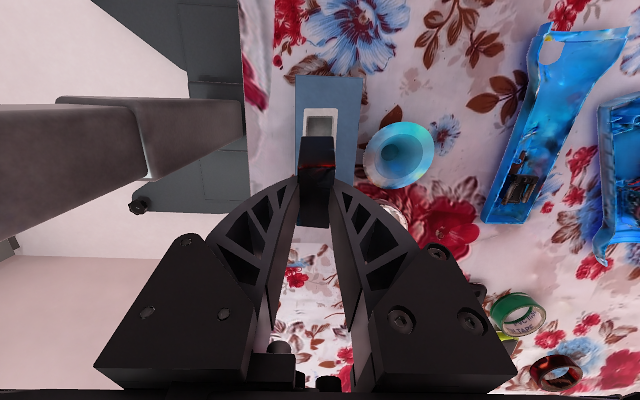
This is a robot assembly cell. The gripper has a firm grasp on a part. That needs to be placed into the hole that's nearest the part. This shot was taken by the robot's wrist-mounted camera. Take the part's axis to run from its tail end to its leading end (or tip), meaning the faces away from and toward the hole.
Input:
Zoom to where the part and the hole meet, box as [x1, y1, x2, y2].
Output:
[250, 80, 390, 220]
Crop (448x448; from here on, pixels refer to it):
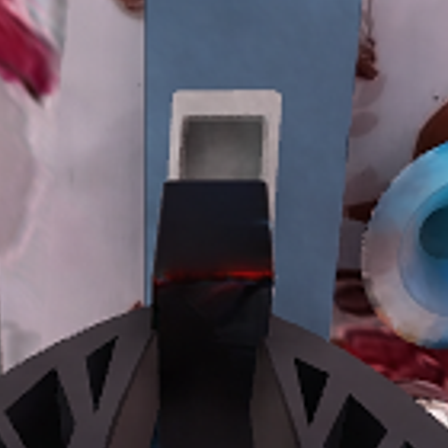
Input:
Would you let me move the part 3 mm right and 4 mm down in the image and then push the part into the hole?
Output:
Not yet. That move goes the wrong way. Swing the part's tail end 22° up in the image, pivoting on its leading end. Shift the part 3 mm right and 4 mm up in the image. Then push it straight in.
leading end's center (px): (206, 286)
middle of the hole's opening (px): (217, 220)
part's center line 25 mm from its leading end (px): (204, 383)
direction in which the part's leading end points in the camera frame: [0.00, -0.69, 0.72]
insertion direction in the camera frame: [-0.02, -0.38, 0.92]
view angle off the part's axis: 37°
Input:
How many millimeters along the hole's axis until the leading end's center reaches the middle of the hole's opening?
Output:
Can't tell exactly when looking along the axis: about 34 to 53 mm. A side view would help.
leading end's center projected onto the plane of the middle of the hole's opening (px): (206, 239)
